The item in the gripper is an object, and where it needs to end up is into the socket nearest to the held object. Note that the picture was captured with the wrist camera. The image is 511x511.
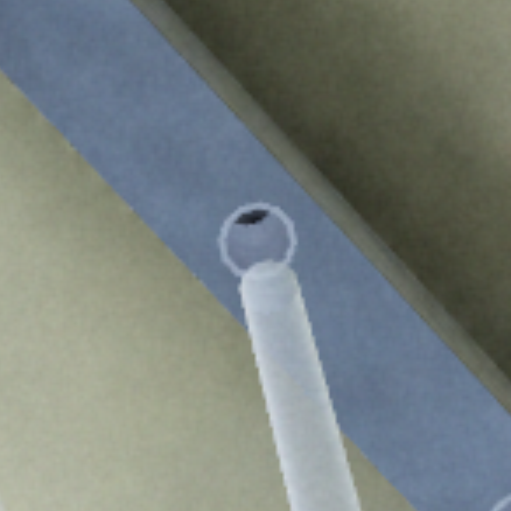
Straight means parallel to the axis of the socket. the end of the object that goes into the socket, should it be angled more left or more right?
right
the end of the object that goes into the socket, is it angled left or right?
left
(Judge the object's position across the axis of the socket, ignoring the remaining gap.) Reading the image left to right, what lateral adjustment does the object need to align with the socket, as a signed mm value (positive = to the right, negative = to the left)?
-1.0 mm
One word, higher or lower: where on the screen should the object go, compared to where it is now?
higher
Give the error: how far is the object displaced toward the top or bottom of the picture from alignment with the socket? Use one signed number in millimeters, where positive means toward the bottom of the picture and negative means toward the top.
+3.4 mm
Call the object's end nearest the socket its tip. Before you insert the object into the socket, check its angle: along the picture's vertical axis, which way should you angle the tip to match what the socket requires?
Down
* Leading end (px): (268, 287)
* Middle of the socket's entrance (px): (257, 241)
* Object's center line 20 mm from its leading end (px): (291, 378)
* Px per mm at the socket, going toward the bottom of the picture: 9.7
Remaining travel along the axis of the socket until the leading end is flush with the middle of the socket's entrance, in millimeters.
Unclear when looking along the axis: roughly 0 to 16 mm. A side view would help.
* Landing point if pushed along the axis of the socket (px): (265, 274)
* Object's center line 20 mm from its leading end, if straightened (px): (279, 335)
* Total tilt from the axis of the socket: 13°
